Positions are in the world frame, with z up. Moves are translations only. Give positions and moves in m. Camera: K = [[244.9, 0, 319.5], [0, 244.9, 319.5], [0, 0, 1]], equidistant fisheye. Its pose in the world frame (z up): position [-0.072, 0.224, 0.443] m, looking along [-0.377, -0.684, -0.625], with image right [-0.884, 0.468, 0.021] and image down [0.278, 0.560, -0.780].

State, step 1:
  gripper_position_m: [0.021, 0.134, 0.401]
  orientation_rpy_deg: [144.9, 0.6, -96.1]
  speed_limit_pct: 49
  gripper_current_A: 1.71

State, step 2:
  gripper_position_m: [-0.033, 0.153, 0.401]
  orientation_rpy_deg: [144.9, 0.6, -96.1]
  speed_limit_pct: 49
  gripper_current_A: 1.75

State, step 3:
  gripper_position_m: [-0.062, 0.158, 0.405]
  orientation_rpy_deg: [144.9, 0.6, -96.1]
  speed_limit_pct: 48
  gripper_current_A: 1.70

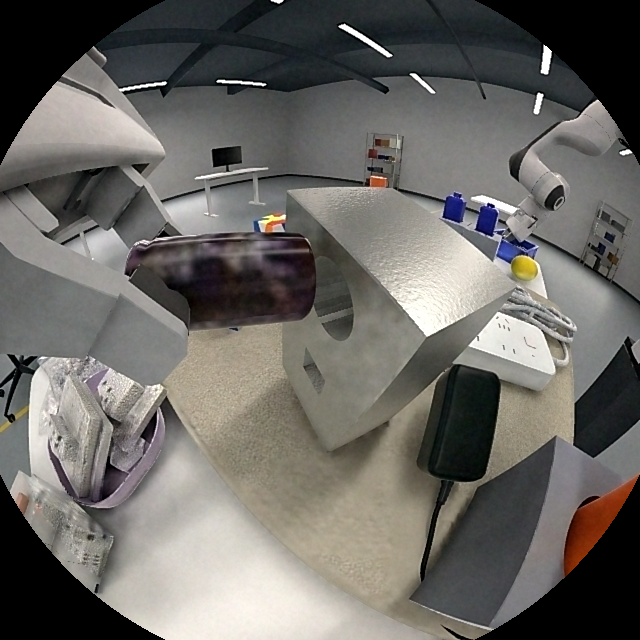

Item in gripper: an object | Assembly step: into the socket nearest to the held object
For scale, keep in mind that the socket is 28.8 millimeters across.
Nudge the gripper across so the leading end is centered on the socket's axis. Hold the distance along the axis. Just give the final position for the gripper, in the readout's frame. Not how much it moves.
[-0.062, 0.163, 0.397]
